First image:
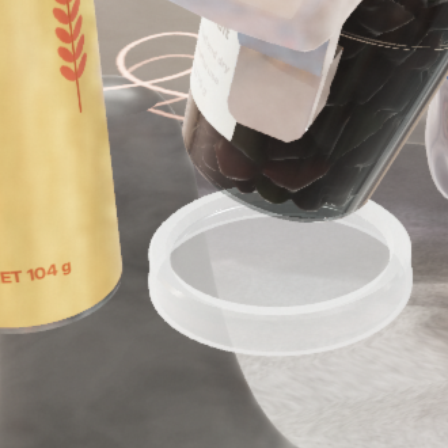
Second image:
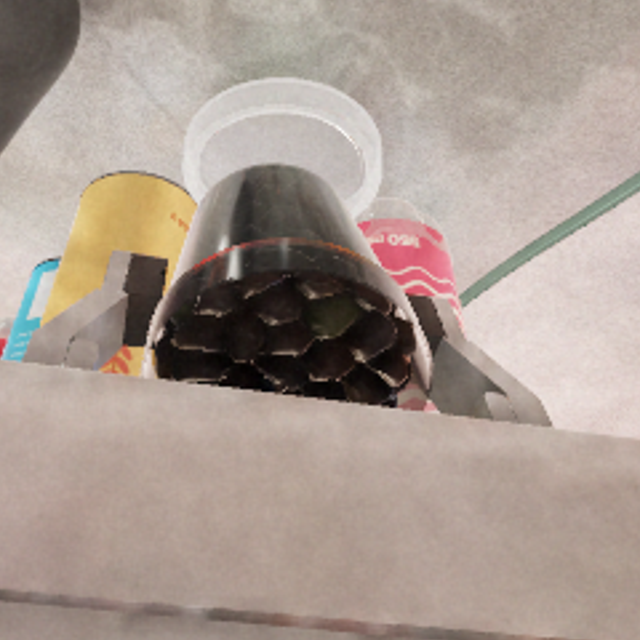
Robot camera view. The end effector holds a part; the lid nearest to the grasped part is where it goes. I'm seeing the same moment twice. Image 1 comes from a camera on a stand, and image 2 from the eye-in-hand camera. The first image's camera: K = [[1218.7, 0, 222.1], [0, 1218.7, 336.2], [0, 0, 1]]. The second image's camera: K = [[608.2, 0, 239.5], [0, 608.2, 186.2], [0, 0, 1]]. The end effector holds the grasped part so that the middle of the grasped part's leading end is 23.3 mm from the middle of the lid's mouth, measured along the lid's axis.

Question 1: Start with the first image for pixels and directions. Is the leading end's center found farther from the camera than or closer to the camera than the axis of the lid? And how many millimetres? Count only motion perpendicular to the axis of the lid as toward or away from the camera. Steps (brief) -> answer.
The first image: leading end at [277, 158], lid at [279, 243]
The second image: leading end at [270, 232], lid at [280, 179]
Let g be the gap along the axis, d the offset away from the first image's camera, and s the offset to the right in the first image
s ≈ 0.0 mm
In the first image it looks 21.4 mm out along the axis: 0.86 g + 0.52 d = 21.4
In the second image it looks -2.7 mm across the axis (right is positive): -0.99 d - 0.16 s = -2.7
Solving: g = 23.2 mm, d = 2.7 mm
Answer: Farther, 2.7 mm
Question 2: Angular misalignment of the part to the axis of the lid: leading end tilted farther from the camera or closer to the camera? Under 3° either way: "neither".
Farther
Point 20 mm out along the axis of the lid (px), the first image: [277, 175]
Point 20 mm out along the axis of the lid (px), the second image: [279, 223]
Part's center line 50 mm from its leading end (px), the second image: [281, 337]
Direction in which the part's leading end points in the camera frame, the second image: [-0.01, -0.46, 0.89]
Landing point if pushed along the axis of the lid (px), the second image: [273, 179]
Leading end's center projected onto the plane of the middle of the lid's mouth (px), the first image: [279, 237]
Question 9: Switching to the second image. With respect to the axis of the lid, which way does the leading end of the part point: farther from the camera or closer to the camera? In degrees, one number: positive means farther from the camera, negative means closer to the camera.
20
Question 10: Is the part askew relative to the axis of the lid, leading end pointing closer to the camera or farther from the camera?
Farther
